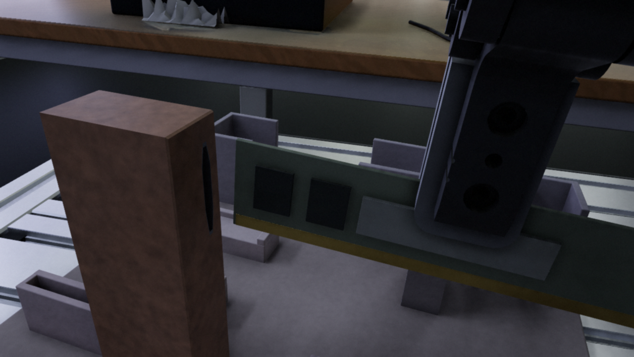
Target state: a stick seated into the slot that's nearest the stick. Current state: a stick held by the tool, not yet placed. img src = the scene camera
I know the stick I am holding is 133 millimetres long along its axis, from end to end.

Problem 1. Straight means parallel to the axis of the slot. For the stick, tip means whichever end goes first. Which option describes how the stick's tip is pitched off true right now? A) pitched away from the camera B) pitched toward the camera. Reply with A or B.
B

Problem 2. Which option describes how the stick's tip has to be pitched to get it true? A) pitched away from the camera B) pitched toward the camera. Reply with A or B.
A

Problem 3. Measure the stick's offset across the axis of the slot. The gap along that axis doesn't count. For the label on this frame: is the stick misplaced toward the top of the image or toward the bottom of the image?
Top

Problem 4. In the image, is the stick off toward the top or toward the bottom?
Top

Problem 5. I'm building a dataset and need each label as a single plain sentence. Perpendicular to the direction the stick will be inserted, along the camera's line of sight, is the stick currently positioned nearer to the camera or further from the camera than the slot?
It is positioned nearer to the camera.
